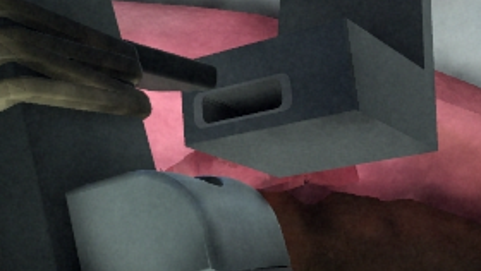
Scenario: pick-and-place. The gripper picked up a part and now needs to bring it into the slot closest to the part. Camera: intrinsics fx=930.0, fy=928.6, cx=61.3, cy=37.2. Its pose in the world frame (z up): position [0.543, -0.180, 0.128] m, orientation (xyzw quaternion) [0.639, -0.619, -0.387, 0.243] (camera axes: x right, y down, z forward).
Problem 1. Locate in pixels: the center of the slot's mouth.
[240, 101]

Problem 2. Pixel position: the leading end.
[189, 80]

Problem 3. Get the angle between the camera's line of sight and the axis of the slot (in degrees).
32.2

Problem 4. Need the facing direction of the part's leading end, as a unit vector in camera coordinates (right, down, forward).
[0.61, 0.16, 0.77]

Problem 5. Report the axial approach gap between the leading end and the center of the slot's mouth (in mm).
15.4

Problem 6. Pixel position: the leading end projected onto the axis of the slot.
[192, 80]

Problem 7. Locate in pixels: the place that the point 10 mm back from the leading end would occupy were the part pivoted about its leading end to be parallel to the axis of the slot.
[153, 65]

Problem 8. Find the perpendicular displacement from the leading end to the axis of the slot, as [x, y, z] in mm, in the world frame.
[0.2, -0.5, 0.2]

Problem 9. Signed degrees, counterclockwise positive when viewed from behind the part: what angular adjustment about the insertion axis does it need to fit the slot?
+10.0

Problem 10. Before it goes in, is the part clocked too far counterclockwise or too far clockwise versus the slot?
clockwise

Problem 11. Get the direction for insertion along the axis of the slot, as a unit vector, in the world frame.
[-0.78, -0.53, -0.34]

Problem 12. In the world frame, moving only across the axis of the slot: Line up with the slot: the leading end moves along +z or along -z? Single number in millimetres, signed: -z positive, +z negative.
-0.2

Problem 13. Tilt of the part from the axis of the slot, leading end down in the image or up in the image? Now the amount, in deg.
4.9° up

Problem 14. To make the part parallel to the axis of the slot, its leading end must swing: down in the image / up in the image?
down

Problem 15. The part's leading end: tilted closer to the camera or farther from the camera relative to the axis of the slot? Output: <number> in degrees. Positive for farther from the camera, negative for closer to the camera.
4.8
